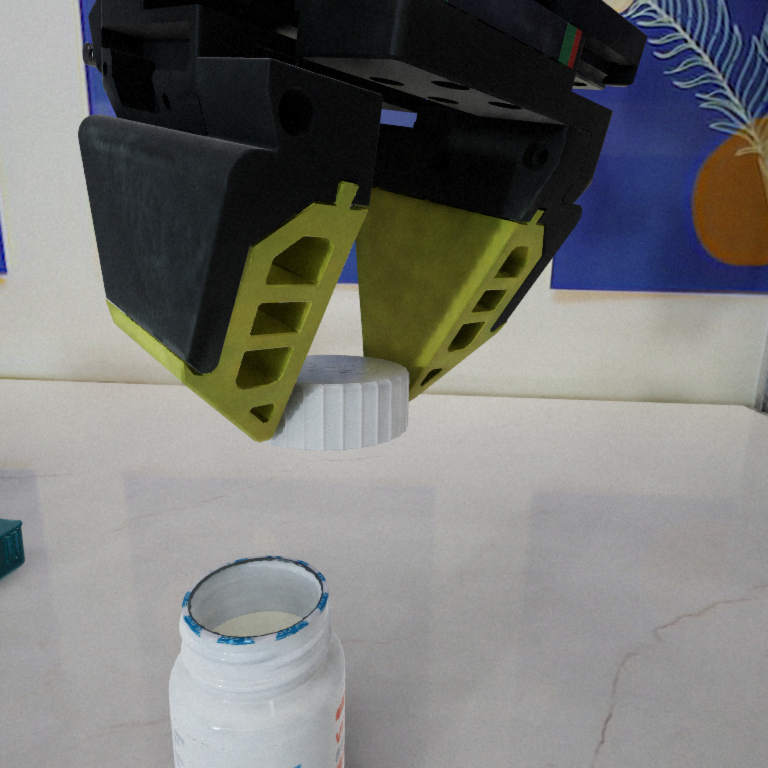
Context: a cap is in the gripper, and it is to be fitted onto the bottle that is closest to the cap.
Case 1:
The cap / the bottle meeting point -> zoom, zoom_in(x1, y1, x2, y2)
zoom_in(60, 328, 500, 768)
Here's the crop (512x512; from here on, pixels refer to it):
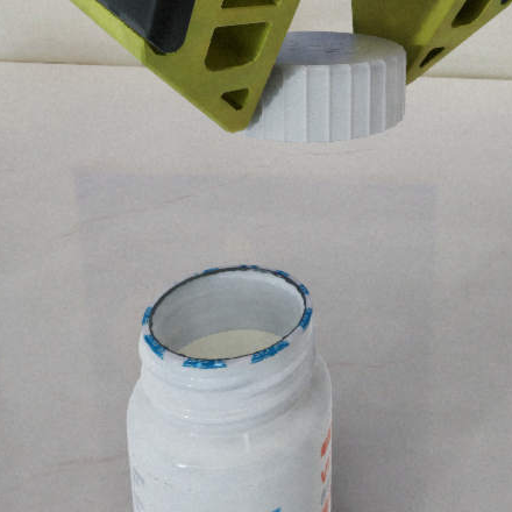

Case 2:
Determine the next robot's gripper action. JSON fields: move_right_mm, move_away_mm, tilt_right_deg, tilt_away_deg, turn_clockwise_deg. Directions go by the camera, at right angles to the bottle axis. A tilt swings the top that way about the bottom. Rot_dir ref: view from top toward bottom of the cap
{"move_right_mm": -18.6, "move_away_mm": -13.6, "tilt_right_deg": 0, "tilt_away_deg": 0, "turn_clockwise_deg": 0}

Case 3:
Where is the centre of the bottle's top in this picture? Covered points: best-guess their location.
[229, 307]

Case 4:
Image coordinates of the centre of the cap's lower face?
[311, 112]

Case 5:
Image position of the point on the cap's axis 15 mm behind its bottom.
[311, 46]

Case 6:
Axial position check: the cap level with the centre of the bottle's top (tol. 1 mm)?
no

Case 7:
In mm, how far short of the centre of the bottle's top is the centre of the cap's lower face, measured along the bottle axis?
38.8 mm

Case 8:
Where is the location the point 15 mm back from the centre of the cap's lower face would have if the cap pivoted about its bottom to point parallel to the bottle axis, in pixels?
[311, 46]

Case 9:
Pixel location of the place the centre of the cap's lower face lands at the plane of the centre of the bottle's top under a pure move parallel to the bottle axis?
[312, 267]

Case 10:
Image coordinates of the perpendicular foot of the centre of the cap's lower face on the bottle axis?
[223, 135]
